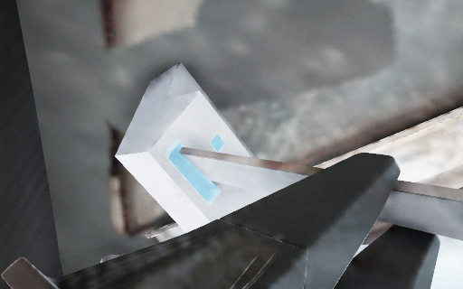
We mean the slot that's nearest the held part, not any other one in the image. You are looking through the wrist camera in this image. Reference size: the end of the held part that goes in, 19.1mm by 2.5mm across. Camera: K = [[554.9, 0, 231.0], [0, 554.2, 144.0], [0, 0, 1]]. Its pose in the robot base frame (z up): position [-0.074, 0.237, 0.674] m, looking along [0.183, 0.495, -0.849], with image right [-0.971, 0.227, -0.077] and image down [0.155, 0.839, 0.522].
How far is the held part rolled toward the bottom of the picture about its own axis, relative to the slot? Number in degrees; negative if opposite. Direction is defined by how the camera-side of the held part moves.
11

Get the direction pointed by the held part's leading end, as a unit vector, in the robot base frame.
[0.71, 0.19, -0.68]

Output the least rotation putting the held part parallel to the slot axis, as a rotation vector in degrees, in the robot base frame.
[6, -7, 4]

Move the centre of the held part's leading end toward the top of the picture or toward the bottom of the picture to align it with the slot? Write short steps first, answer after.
Leading end at (195, 164), slot at (193, 173)
Gap along the axis ≈ 1.1 mm
Pushed straight in, it lands at (194, 164)
Its miss has a component of 9.0 px toward the top of the picture
Scale that way ≈ 2.8 px/mm
Offset = 9.0 / 2.8 = 3.2 mm
Answer: Down

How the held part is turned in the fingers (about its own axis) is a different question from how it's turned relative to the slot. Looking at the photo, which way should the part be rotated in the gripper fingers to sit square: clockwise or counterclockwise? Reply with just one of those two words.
clockwise

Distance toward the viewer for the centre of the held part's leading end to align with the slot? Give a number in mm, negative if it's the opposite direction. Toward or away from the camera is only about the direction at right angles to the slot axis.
0.4

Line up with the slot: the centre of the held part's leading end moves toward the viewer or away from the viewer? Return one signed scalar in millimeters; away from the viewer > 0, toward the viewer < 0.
-0.4

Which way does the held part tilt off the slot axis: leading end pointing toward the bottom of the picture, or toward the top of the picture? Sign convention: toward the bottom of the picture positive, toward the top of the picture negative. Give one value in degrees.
-9

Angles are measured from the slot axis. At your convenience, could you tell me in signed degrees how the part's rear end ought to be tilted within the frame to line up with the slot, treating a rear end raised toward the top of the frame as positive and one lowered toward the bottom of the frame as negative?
+9°

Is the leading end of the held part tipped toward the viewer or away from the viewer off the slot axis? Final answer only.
Away

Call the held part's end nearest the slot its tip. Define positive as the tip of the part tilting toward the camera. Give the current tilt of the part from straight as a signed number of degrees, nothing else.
-3

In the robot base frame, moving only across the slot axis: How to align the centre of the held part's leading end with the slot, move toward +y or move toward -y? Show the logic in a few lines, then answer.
Move toward the bottom of the picture ≈ 3.2 mm, along [0.07, 0.83, 0.55]
Move away from the viewer ≈ -0.4 mm, along [-0.64, 0.46, -0.61]
y: 3.2 × 0.83 + -0.4 × 0.46 = 2.5 mm
Answer: +y
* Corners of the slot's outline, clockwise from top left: (179, 143), (218, 189), (207, 203), (167, 157)
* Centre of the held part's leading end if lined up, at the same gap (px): (195, 173)
